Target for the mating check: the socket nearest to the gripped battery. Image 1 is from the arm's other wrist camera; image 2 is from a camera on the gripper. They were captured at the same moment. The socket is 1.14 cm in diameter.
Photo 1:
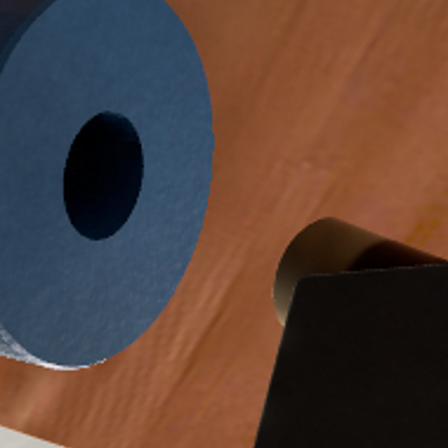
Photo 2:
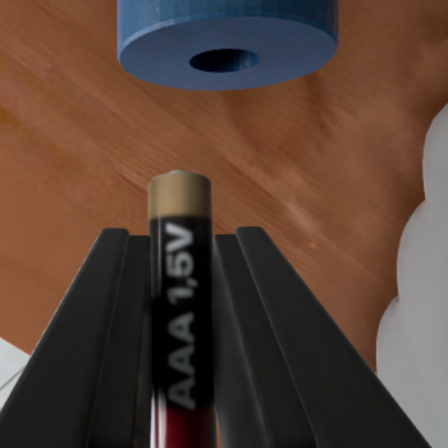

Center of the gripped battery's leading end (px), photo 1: [300, 269]
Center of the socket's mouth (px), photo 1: [104, 176]
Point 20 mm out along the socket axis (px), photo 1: [300, 209]
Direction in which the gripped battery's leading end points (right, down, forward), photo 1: [-0.72, -0.29, 0.63]
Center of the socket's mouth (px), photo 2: [224, 61]
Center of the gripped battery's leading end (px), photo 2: [179, 173]
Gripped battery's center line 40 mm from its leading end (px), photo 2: [182, 428]
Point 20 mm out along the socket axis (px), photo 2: [222, 185]
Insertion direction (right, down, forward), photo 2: [0.01, -1.00, -0.06]
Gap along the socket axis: 18.2 mm
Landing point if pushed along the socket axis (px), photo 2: [180, 61]
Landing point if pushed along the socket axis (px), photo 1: [128, 236]

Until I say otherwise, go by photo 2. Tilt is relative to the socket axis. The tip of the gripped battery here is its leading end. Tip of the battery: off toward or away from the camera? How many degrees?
Away, 13°

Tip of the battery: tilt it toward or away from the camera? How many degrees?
Toward, 13°

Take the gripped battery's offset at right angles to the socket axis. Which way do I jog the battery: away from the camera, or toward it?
away

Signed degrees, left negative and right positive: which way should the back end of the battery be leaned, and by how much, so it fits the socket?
-2°

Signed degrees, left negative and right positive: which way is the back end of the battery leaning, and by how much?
+2°
